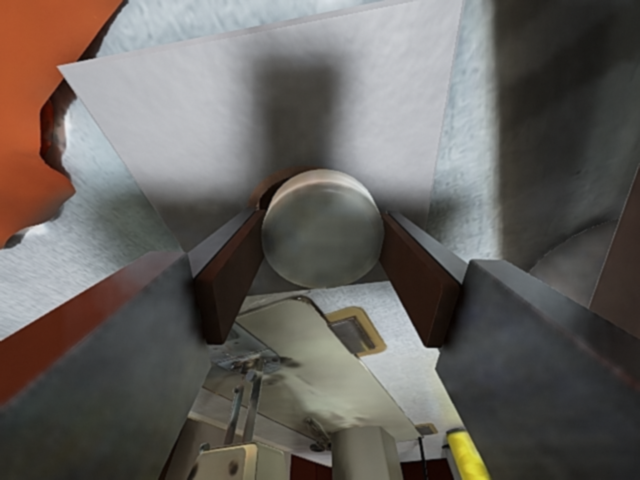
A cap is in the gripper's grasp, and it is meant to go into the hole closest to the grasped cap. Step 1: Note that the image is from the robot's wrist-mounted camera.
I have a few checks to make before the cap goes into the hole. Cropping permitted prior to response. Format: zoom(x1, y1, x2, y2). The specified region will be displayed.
zoom(220, 90, 470, 340)
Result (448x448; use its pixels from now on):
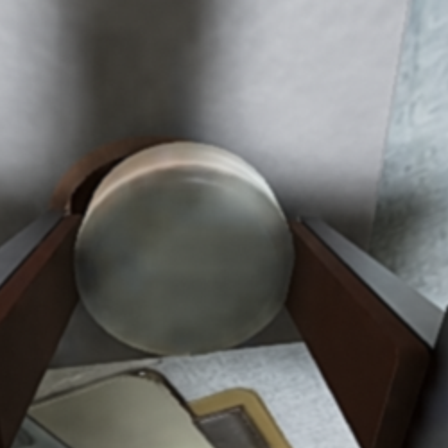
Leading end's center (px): (182, 236)
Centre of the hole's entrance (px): (156, 241)
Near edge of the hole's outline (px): (154, 152)
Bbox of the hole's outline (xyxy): [62, 152, 249, 308]
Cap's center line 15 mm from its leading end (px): (184, 275)
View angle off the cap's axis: 29.1°
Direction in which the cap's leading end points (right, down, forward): [-0.02, -0.55, 0.83]
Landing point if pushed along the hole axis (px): (182, 226)
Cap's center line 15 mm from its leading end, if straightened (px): (184, 281)
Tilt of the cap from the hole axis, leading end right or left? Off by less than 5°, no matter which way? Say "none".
none
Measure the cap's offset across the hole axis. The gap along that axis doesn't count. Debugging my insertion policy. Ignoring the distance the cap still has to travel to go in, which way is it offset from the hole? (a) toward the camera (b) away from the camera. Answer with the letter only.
a
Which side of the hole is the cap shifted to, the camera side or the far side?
The camera side, 4.2 mm.
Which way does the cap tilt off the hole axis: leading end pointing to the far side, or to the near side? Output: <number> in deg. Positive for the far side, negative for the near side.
+5.0
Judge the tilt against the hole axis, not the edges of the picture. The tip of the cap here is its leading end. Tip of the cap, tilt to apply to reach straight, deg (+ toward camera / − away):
5.0°
